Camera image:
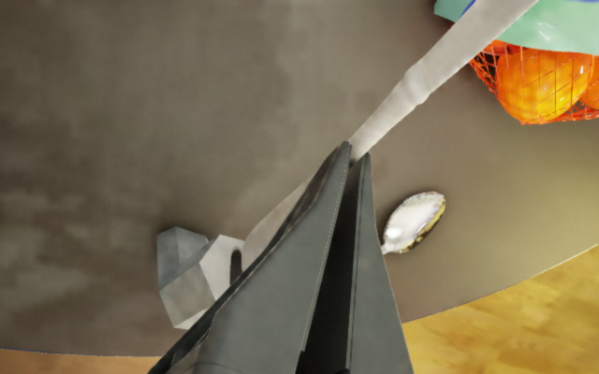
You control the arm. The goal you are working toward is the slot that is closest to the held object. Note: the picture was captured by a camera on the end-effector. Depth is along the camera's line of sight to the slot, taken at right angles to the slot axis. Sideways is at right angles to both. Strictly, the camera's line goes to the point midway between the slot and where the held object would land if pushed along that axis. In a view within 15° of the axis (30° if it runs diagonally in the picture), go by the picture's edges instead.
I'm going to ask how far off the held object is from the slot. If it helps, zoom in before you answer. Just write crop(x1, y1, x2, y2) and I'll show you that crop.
crop(190, 190, 320, 320)
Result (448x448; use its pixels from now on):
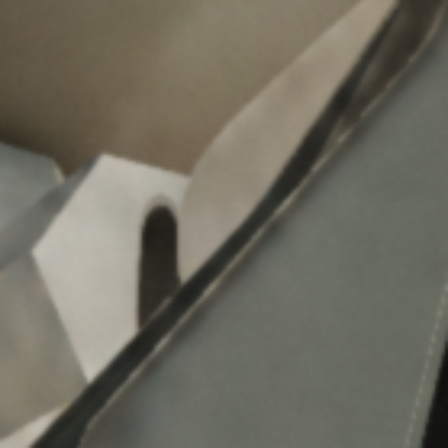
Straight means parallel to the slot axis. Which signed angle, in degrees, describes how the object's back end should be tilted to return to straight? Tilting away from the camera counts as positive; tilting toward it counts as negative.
+1.8°
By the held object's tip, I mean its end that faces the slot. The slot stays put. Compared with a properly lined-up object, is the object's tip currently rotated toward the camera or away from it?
The tip is rotated 1.8° away from the camera.
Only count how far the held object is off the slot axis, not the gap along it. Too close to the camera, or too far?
Too close.
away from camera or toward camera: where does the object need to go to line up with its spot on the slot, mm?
away from camera, 4.7 mm
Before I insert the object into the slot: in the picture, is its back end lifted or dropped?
Lifted
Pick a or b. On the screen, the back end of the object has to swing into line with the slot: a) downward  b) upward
a
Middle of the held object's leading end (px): (185, 253)
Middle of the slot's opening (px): (159, 280)
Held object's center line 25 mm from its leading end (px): (275, 159)
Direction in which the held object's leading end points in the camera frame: [-0.49, 0.54, 0.69]
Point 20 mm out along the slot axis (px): (240, 229)
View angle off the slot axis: 36.0°
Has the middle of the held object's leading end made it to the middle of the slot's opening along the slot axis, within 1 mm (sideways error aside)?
No
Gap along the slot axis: 14.0 mm
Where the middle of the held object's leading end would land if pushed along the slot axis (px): (130, 289)
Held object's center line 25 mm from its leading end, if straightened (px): (297, 182)
